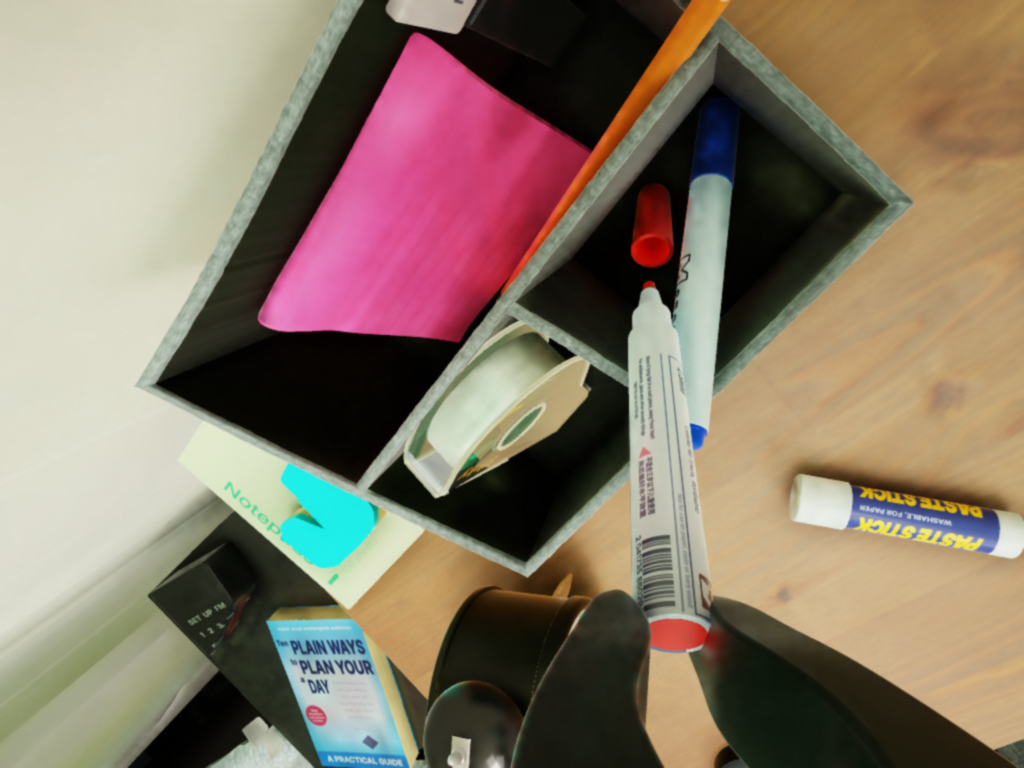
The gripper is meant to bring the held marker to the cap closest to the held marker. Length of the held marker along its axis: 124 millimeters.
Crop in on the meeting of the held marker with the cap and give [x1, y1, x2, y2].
[540, 200, 700, 360]
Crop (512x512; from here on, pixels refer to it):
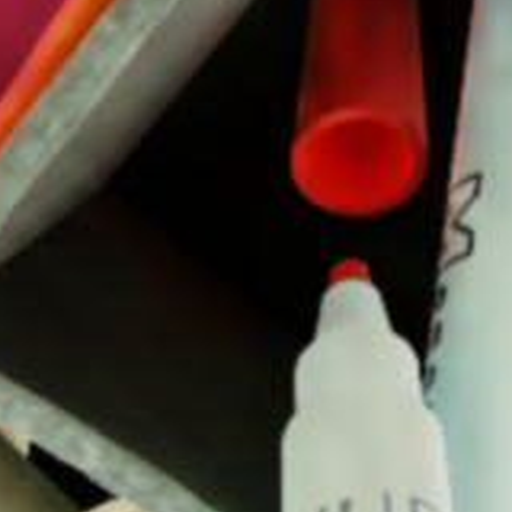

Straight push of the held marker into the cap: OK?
No. Swing the held marker's back end 3.5 degrees left and 5.1 degrees away from the camera, pivoting on its leading end. Move the held marker 3.5 mm away from the camera. Then guide it straight in.

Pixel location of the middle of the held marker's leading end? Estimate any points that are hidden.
(348, 270)

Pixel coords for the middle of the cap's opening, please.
(358, 163)

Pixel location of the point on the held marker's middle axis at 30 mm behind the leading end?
(362, 451)

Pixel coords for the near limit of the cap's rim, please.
(360, 118)

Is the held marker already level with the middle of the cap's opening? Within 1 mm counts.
no

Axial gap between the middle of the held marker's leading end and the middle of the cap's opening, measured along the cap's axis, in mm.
23.0 mm

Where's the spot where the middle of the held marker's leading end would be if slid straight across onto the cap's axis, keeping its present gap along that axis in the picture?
(354, 296)

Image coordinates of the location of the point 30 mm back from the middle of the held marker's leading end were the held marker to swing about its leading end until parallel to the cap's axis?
(341, 471)

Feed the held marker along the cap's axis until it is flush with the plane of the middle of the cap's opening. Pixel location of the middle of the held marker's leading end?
(353, 138)
